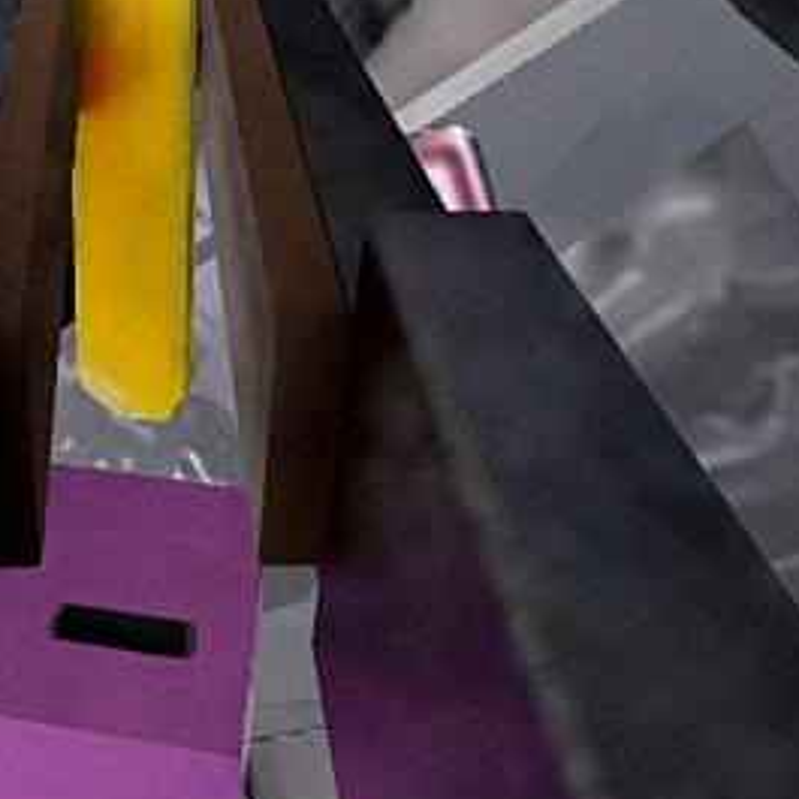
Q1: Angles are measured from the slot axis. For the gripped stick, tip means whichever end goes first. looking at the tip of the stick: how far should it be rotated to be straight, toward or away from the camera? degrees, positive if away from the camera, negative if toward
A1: +2°

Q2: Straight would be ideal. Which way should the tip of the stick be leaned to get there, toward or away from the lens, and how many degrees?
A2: Away from the lens, 2°

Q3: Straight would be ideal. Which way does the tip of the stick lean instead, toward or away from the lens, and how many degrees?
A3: Toward the lens, 2°

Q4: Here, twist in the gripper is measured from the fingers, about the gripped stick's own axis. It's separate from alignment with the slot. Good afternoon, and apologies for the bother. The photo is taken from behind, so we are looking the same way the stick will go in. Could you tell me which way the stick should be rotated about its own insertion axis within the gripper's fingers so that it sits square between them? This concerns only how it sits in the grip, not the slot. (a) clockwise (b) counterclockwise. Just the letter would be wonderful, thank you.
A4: b

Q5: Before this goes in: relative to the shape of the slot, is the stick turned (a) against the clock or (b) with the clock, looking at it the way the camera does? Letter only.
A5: b

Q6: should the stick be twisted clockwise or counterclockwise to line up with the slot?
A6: counterclockwise

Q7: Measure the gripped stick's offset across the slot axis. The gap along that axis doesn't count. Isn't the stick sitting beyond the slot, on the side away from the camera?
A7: Yes

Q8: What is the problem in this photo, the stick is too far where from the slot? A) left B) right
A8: B
